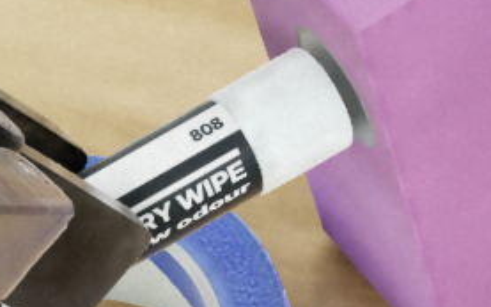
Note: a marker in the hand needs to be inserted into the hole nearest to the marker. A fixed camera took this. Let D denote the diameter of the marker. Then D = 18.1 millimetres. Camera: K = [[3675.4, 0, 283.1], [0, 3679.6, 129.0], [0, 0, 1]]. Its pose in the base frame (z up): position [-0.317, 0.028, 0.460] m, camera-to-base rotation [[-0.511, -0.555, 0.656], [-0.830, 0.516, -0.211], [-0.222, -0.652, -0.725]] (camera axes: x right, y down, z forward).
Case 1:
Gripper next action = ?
Tilt the marker's tail end 2 degrees toward the bottom of the picture and 4 degrees to the far side, pivoting on its leading end. Then slide it straight in.
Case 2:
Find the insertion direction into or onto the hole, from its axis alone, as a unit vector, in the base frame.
[0.00, -1.00, 0.00]
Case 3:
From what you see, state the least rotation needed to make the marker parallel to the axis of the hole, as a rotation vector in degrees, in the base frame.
[-4, 0, -1]
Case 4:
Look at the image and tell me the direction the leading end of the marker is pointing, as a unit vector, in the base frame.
[0.02, -1.00, -0.08]
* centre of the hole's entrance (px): (335, 86)
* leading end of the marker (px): (322, 96)
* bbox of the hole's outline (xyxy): [300, 33, 370, 140]
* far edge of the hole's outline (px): (323, 94)
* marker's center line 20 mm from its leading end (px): (218, 156)
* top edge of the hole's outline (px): (302, 33)
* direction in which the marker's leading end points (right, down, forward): [0.83, -0.48, 0.28]
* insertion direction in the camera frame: [0.83, -0.52, 0.21]
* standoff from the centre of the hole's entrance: 2.6 mm
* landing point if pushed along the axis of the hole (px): (335, 88)
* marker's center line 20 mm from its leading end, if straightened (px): (218, 161)
